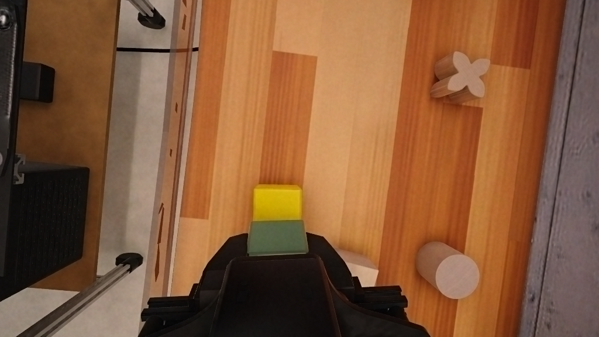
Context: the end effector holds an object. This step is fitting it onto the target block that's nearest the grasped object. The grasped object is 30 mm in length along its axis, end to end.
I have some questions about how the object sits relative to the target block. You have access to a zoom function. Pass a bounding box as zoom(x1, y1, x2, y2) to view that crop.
zoom(180, 160, 350, 330)
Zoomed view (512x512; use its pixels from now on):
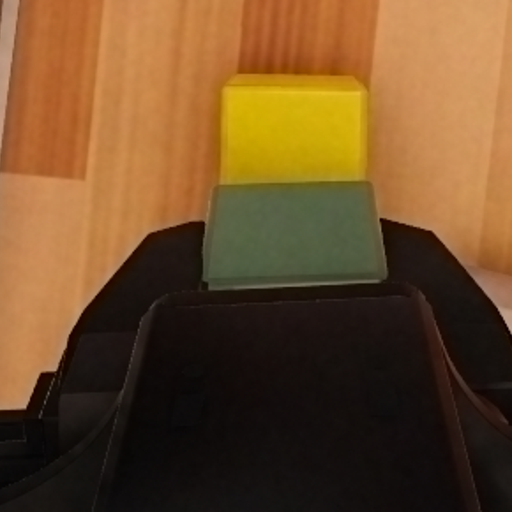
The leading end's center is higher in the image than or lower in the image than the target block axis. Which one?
lower
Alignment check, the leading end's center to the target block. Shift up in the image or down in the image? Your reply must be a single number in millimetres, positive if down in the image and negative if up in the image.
-12.7
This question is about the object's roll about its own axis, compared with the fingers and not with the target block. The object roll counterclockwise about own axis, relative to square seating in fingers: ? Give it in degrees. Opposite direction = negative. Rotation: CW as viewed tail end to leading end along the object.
-0.5
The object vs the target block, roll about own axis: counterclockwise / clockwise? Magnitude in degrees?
counterclockwise, 2.2°
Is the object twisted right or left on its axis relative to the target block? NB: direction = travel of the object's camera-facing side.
left
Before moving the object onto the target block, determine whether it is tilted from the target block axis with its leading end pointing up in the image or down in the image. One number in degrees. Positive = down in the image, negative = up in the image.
-19.8
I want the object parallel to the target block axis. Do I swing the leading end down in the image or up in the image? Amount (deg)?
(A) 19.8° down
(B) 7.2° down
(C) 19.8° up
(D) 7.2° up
A
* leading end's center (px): [294, 247]
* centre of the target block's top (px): [293, 158]
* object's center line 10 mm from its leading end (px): [294, 281]
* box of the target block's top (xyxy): [217, 84, 368, 230]
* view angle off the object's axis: 34.9°
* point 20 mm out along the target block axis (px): [292, 178]
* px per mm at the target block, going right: 5.1
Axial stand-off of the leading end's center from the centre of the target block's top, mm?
Can't tell exactly from nearly end-on: roughly 3 to 24 mm. A side view would help.
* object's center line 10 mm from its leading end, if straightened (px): [293, 263]
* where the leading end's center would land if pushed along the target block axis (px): [294, 222]
